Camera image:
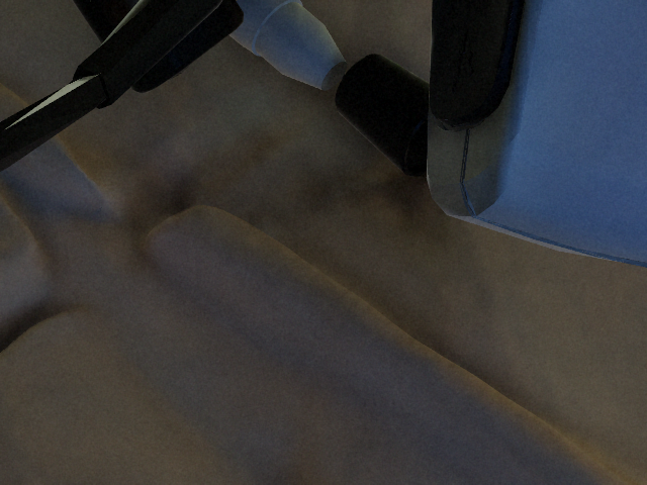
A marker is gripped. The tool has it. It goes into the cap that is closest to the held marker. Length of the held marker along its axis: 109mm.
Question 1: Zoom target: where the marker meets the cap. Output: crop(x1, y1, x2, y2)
crop(200, 0, 450, 250)
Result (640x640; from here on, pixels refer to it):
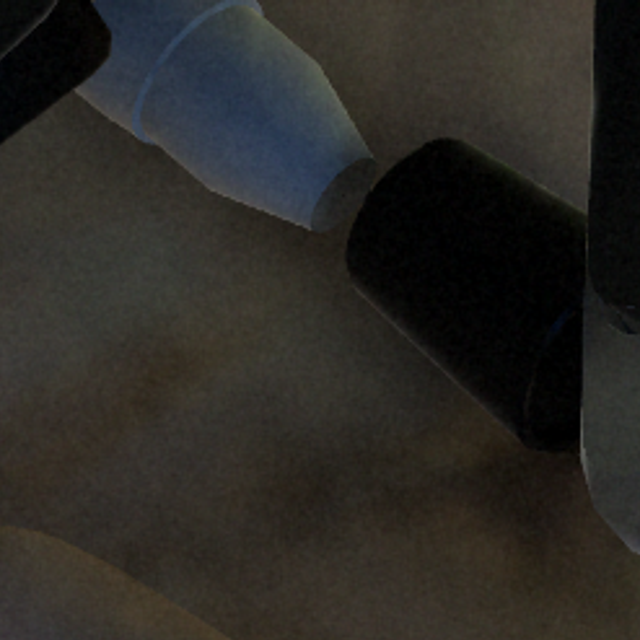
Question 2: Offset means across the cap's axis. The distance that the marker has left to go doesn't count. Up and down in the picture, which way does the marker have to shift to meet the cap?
Up
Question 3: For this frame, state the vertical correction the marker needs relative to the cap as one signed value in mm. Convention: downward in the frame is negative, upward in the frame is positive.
+2 mm
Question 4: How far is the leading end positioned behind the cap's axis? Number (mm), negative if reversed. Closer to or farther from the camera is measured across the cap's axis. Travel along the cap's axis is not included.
-1
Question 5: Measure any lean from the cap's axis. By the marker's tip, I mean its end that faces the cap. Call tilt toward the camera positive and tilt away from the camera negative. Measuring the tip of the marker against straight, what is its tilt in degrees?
-8°
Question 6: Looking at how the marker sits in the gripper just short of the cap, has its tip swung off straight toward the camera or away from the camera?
Its tip has swung 8° away from the camera.
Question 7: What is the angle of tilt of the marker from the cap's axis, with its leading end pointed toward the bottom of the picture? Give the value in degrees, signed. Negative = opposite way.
3
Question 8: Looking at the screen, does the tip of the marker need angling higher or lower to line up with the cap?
Higher
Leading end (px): [343, 195]
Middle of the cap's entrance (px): [410, 215]
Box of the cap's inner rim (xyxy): [348, 141, 472, 288]
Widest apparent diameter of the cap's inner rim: 170 px
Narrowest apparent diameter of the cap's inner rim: 86 px
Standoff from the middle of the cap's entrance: 6 mm
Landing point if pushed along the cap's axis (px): [391, 231]
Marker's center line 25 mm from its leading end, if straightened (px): [150, 49]
